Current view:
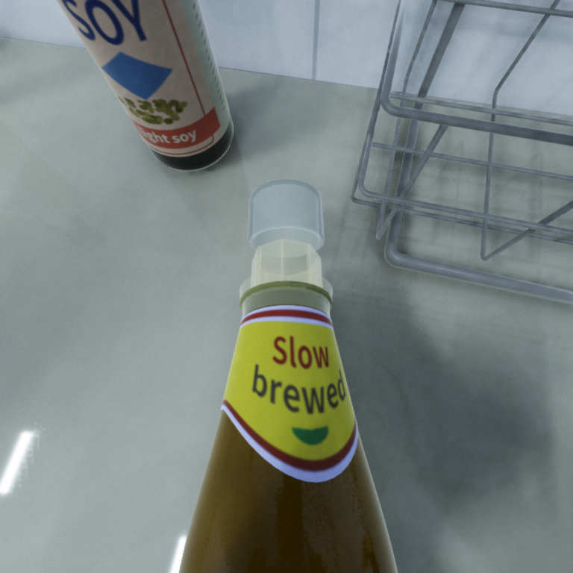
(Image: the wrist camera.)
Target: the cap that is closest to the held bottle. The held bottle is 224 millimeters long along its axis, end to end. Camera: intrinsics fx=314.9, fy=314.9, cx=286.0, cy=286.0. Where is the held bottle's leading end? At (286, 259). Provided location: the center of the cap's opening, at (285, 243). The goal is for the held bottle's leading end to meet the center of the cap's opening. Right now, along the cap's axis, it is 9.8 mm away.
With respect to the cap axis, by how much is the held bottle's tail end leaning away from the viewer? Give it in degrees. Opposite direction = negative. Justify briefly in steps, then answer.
If it were straight, the held bottle would be seen about 68° from end-on
It's seen about 56° from end-on
Its tail end leans 68 - 56 = 12° toward the viewer, so its leading end points away from the viewer
Answer: -12

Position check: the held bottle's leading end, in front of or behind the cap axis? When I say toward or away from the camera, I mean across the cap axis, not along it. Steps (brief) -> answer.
Leading end at (286, 259), cap at (285, 243)
Gap along the axis ≈ 9.8 mm
Pushed straight in, it lands at (285, 236)
Its miss has a component of 7.3 px toward the viewer
Scale that way ≈ 1.07 px/mm
Offset = 7.3 / 1.07 = 6.8 mm
Answer: in front

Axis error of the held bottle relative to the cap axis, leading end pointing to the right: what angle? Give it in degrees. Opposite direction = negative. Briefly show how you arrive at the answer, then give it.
Leading end at (286, 259)
50 mm back along its center line: (286, 394)
If it were straight, that would be at (287, 396)
The difference has a component of 0.5 px to the left
At about 3.09 px/mm, that's 0.5 / 3.09 = 0.2 mm
Its tail end leans asin(0.2 / 50) = 0° that way
Answer: 0
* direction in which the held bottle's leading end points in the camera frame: [-0.01, -0.87, 0.49]
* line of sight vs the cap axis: 65 degrees
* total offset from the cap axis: 6.8 mm
